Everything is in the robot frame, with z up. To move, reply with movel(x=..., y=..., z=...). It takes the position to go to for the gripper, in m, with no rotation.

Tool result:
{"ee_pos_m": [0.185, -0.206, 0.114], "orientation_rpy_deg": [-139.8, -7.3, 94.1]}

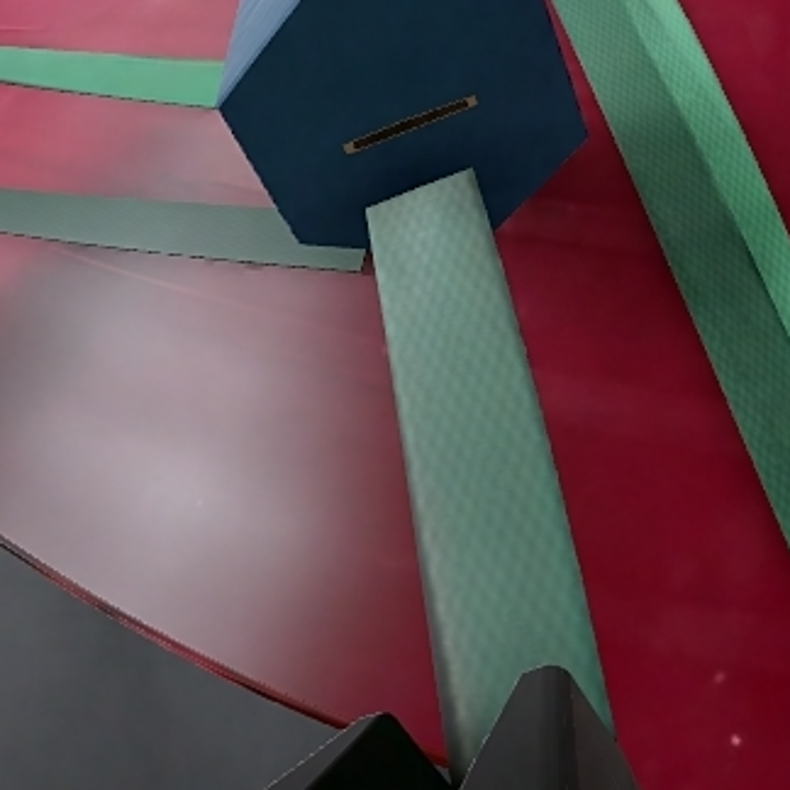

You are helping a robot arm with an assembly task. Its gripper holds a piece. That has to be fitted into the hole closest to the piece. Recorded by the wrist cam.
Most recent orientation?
[-139.8, -7.3, 94.1]
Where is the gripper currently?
[0.185, -0.206, 0.114]
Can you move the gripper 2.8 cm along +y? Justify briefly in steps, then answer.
Now at [0.185, -0.206, 0.114]
Move by [0.000, 0.028, 0.000]
x: 0.185 + 0.000 = 0.185
y: -0.206 + 0.028 = -0.178
z: 0.114 + 0.000 = 0.114
=> movel(x=0.185, y=-0.178, z=0.114)
